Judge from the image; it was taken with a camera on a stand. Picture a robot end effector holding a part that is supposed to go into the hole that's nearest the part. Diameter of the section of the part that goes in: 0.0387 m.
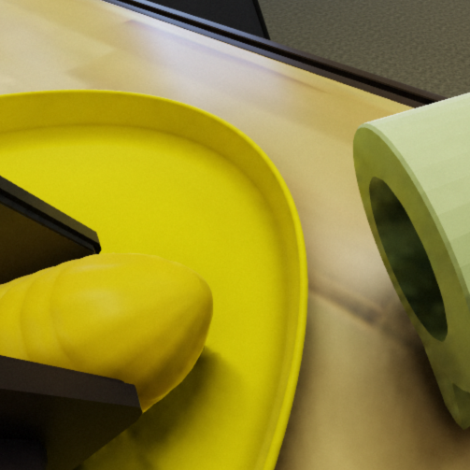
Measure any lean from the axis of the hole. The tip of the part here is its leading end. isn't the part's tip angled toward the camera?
yes

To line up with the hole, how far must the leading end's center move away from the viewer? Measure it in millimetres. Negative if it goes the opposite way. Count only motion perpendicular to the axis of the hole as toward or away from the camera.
-17.7

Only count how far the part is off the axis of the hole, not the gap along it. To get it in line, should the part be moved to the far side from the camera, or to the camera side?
To the camera side, 17.7 mm.

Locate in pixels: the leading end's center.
(204, 285)

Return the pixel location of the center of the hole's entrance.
(403, 258)

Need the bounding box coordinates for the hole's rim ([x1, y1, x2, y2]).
[369, 177, 447, 341]

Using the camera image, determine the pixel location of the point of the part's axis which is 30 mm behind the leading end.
(72, 355)

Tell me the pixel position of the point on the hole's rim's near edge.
(428, 257)

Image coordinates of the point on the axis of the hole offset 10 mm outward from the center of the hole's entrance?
(362, 276)

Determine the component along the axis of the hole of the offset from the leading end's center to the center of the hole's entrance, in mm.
43.8 mm

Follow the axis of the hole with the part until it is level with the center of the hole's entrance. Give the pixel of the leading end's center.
(373, 220)

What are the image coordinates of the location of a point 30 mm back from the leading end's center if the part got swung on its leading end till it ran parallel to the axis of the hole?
(52, 344)

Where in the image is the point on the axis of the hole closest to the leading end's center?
(194, 350)
